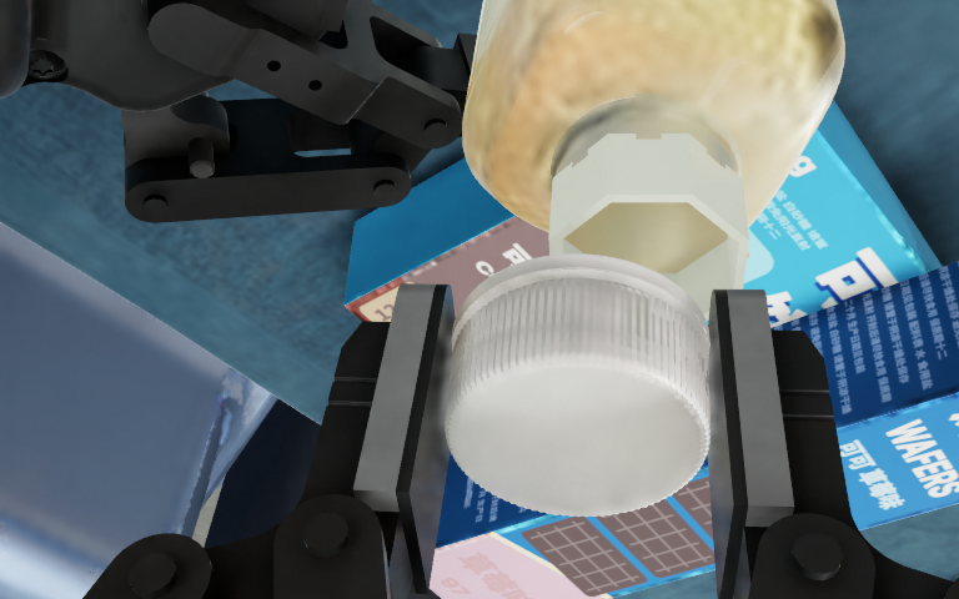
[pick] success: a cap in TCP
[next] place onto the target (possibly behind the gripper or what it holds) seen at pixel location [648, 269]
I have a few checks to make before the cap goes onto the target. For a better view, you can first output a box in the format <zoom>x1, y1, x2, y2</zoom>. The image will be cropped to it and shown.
<zoom>330, 0, 900, 570</zoom>
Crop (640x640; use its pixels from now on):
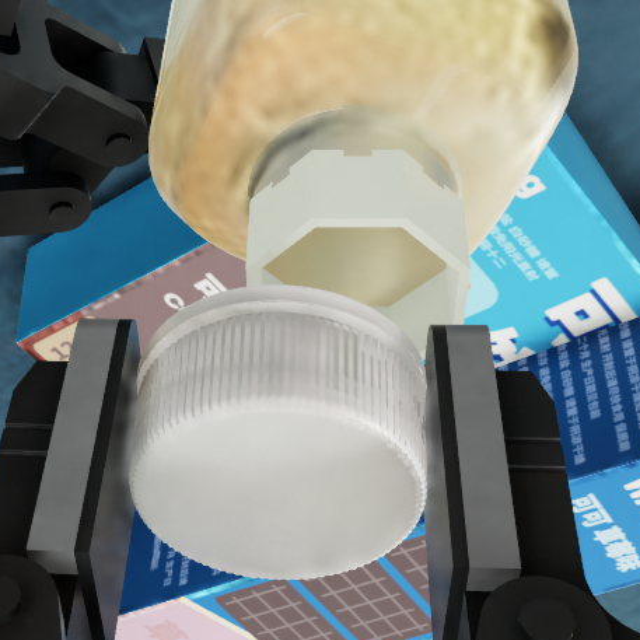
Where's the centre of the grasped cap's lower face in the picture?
(280, 388)
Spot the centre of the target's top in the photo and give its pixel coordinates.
(357, 302)
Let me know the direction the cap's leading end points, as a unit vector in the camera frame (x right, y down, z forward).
[0.09, -0.71, 0.69]
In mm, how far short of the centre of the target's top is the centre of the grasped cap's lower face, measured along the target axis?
14.2 mm
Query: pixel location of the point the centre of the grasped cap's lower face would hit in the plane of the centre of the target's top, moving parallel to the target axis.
(282, 311)
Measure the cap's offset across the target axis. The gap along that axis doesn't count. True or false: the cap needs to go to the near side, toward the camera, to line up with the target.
True
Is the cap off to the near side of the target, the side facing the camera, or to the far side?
far
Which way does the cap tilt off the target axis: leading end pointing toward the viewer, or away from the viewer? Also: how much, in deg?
Toward, 1°
